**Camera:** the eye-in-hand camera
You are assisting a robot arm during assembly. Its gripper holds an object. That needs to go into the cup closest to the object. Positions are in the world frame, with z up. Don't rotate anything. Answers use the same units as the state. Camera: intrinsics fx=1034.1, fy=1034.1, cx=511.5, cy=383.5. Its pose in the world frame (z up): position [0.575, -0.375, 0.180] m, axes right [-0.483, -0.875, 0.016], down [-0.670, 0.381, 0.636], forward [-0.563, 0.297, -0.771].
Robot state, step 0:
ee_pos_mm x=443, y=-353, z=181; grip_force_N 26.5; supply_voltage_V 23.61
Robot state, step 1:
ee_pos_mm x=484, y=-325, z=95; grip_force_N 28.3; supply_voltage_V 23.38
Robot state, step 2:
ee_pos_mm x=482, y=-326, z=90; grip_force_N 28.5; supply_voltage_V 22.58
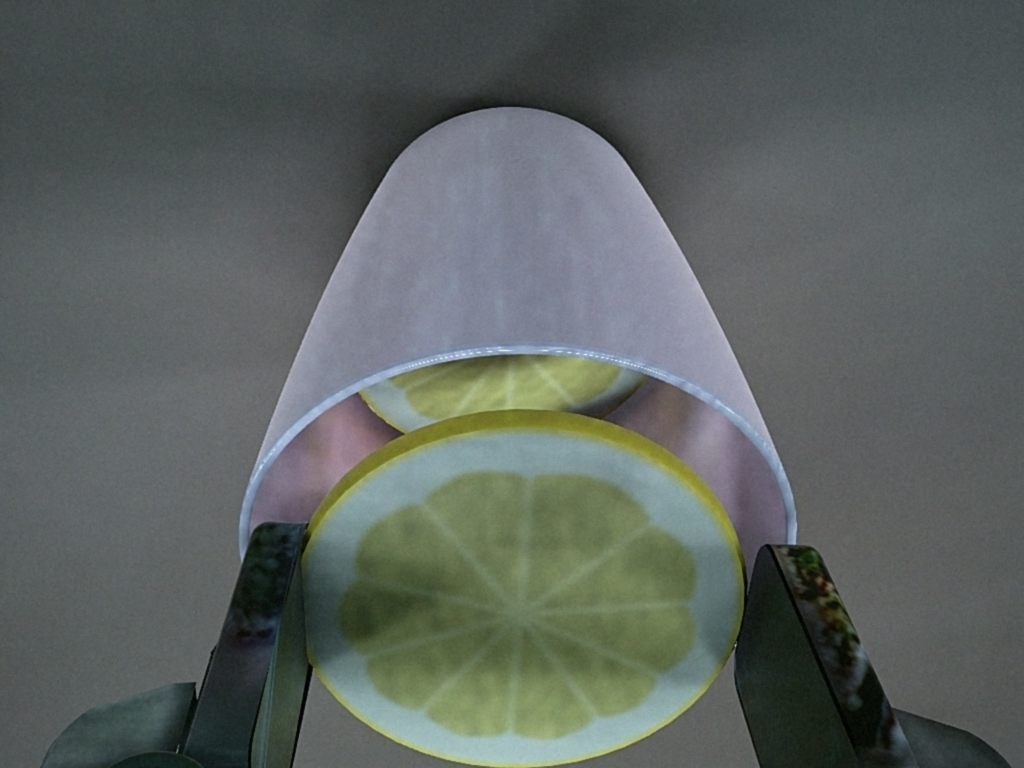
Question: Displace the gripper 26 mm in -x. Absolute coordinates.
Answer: x=456, y=-326, z=90

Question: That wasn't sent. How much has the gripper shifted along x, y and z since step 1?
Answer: x=-2, y=-1, z=-5
